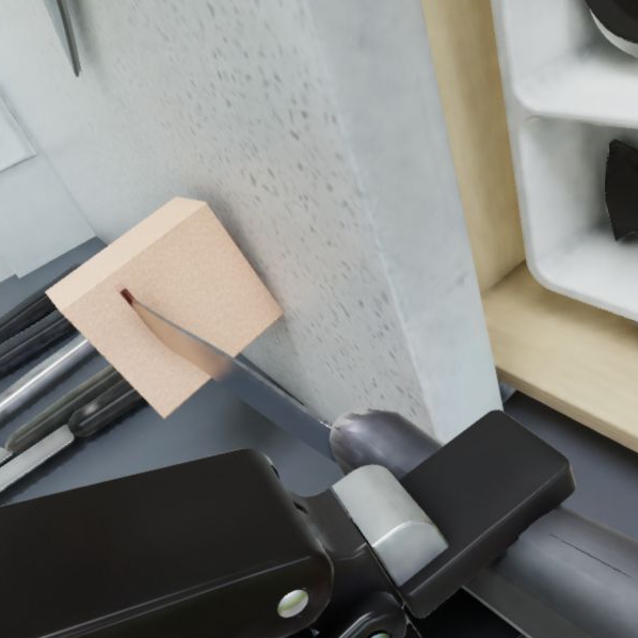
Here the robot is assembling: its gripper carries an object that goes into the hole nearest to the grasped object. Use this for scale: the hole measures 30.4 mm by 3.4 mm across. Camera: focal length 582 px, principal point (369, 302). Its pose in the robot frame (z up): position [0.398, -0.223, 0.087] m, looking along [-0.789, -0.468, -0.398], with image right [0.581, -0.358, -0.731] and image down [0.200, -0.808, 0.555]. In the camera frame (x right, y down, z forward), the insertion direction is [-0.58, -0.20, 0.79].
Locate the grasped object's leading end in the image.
(142, 317)
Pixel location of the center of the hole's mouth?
(144, 315)
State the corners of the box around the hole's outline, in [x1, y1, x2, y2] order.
[119, 287, 167, 340]
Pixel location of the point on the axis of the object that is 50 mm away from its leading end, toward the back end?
(185, 345)
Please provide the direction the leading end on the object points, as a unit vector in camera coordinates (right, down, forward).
[-0.63, -0.20, 0.75]
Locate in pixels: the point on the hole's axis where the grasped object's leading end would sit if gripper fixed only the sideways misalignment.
(144, 315)
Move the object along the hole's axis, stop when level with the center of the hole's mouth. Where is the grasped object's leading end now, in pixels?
(141, 317)
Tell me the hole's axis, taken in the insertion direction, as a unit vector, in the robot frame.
[-1.00, 0.00, 0.00]
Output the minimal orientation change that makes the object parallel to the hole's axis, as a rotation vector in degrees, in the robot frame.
[0, -3, 2]
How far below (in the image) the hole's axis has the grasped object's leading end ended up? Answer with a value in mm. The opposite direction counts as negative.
1.2
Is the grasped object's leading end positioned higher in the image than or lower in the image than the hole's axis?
Lower
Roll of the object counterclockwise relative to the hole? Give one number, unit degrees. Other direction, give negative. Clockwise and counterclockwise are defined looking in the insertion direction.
-3
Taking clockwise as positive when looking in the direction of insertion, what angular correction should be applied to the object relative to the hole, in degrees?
-3°
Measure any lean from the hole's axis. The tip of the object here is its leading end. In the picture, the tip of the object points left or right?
left
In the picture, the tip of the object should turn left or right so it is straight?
right
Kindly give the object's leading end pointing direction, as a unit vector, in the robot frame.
[-1.00, 0.04, 0.05]
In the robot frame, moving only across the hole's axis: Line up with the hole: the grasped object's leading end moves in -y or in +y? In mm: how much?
+y, 0.6 mm
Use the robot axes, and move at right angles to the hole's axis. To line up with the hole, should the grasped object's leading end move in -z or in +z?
-z
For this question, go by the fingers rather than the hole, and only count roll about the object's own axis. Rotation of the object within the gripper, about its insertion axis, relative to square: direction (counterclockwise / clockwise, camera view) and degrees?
counterclockwise, 2°
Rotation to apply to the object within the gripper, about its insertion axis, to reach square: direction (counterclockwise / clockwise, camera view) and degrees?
clockwise, 2°
